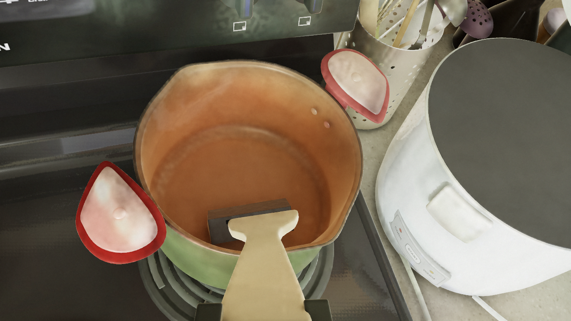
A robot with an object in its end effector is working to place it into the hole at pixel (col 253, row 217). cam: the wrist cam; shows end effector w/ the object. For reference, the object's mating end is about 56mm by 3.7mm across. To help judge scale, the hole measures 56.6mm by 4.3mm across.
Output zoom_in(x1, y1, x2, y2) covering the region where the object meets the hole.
zoom_in(160, 51, 430, 321)
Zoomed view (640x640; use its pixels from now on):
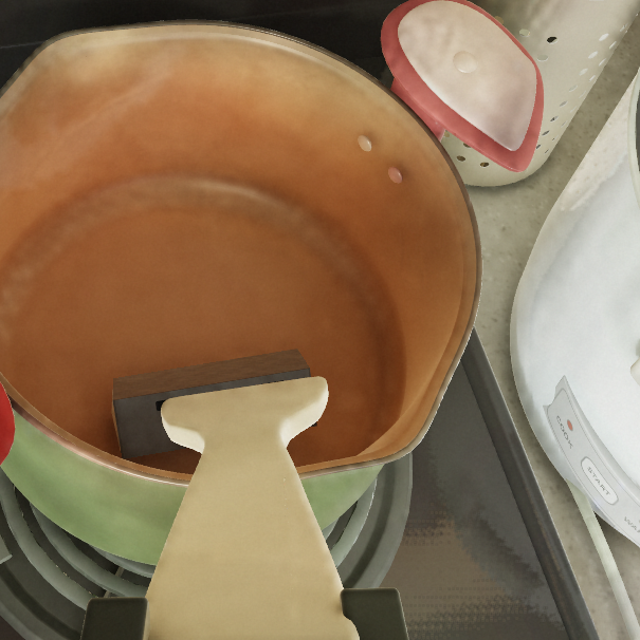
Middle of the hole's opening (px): x=221, y=395
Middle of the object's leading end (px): x=245, y=389
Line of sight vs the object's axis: 7 degrees
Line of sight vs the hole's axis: 17 degrees
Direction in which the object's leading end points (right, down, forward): [-0.04, -0.01, 1.00]
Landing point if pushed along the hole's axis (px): x=224, y=335
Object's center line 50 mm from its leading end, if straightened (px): x=262, y=432
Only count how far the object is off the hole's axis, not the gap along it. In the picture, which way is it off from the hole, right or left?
right
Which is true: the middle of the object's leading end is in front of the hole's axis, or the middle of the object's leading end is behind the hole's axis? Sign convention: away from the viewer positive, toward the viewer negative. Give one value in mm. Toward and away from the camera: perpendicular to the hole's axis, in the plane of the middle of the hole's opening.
-24.7
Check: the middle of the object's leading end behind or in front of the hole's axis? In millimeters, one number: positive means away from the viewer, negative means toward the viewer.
-24.7
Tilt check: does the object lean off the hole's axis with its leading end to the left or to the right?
Right
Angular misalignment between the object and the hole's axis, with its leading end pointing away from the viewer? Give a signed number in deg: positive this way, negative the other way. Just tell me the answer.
10
